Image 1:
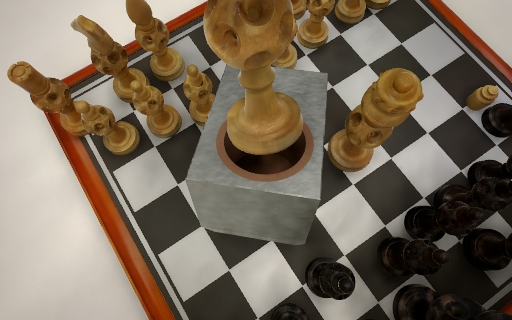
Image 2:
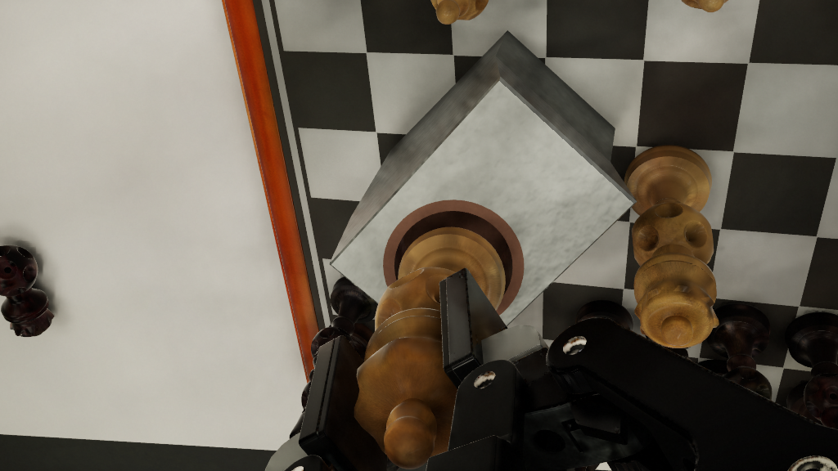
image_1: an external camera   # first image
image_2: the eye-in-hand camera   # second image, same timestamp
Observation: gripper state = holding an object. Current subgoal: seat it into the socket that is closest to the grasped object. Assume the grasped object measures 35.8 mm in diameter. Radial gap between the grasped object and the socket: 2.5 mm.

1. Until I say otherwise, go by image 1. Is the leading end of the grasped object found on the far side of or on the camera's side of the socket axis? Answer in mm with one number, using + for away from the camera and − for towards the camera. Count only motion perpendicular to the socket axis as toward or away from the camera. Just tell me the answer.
0
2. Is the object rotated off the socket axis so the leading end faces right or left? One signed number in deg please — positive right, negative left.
9
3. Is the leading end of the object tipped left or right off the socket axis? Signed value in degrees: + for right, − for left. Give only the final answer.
9
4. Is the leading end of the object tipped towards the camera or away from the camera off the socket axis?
Towards
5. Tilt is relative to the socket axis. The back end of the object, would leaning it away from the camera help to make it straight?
No
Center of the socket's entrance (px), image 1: [264, 140]
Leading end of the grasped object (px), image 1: [265, 128]
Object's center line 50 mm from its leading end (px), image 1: [248, 27]
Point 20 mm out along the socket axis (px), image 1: [266, 111]
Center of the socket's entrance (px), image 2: [453, 267]
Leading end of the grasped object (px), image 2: [452, 278]
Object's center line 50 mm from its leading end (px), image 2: [432, 323]
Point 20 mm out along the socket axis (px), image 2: [451, 290]
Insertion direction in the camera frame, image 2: [0.06, -0.33, 0.94]
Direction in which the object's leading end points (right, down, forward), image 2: [0.15, -0.20, 0.97]
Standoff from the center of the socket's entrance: 9 mm
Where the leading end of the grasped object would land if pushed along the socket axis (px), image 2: [452, 267]
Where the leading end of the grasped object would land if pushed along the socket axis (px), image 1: [264, 140]
